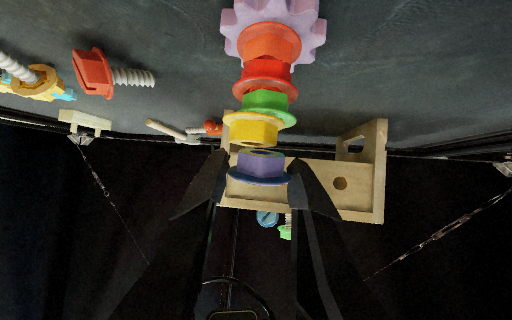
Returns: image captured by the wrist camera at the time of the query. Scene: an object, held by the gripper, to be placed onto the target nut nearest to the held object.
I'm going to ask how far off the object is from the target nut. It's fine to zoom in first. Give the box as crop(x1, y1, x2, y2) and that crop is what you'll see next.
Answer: crop(190, 60, 330, 200)
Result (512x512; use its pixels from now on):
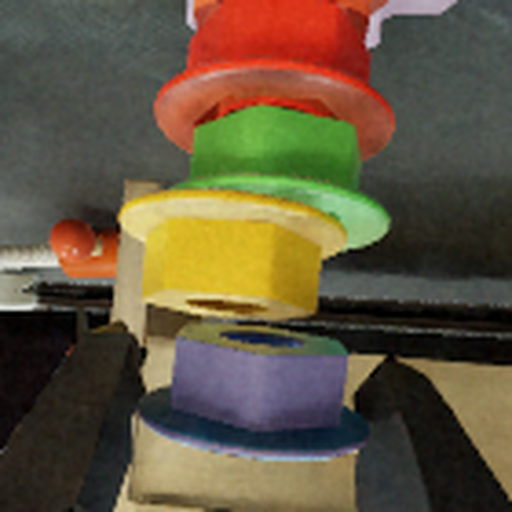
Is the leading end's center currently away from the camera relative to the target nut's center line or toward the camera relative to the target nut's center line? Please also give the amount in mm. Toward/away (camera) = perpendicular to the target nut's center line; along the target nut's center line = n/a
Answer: Can't tell exactly from this view: probably between 13 mm toward and 3 mm away. A closer look or another angle would help.
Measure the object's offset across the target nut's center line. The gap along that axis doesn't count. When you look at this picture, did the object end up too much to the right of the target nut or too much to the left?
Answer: right
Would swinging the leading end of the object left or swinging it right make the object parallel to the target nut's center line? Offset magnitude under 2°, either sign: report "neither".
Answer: neither
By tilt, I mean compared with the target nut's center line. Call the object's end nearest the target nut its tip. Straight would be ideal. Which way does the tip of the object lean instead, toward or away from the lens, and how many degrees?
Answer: Toward the lens, 14°
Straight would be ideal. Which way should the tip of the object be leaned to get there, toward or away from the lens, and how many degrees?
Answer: Away from the lens, 14°
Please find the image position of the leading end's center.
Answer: (262, 337)
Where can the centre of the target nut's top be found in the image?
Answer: (226, 307)
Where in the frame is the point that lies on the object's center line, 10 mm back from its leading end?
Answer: (254, 403)
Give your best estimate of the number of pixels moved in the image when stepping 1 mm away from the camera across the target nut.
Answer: 0.9
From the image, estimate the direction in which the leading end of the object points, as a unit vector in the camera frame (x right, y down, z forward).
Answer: [0.11, -0.97, -0.20]
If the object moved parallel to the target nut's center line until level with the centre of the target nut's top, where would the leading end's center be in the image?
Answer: (265, 308)
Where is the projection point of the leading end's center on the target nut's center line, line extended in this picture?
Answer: (224, 336)
